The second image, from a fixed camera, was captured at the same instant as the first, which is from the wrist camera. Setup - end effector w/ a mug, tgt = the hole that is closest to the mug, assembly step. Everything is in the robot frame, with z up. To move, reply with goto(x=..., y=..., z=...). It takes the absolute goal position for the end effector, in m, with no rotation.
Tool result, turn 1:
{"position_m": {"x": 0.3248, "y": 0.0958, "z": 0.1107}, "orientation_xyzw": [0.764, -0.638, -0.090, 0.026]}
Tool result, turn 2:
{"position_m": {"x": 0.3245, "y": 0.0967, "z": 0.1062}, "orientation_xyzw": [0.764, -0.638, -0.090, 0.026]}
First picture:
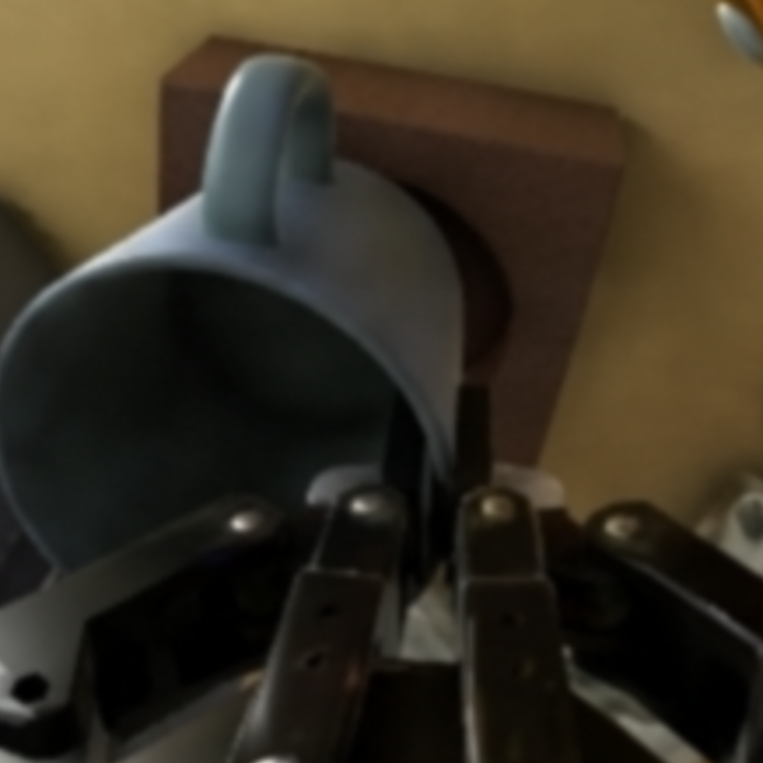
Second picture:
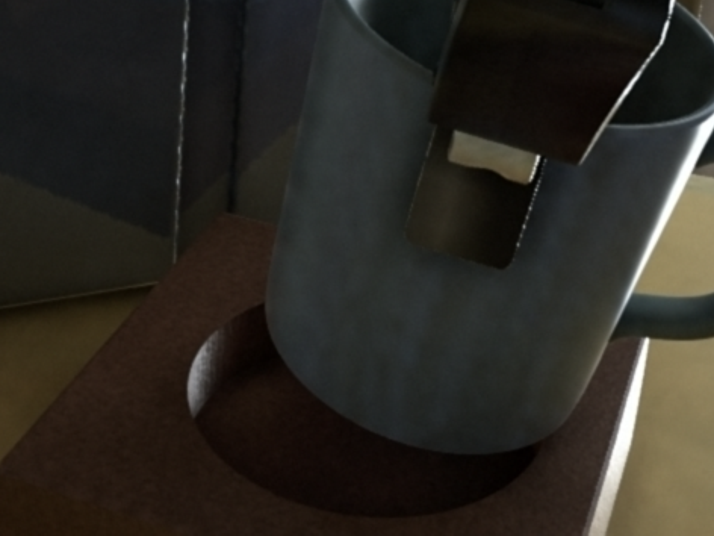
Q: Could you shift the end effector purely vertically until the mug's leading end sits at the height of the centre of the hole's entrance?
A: goto(x=0.3245, y=0.0967, z=0.0945)
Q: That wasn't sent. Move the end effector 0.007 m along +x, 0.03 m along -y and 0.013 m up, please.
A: goto(x=0.3315, y=0.0667, z=0.1192)
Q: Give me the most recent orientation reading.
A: [0.764, -0.638, -0.090, 0.026]
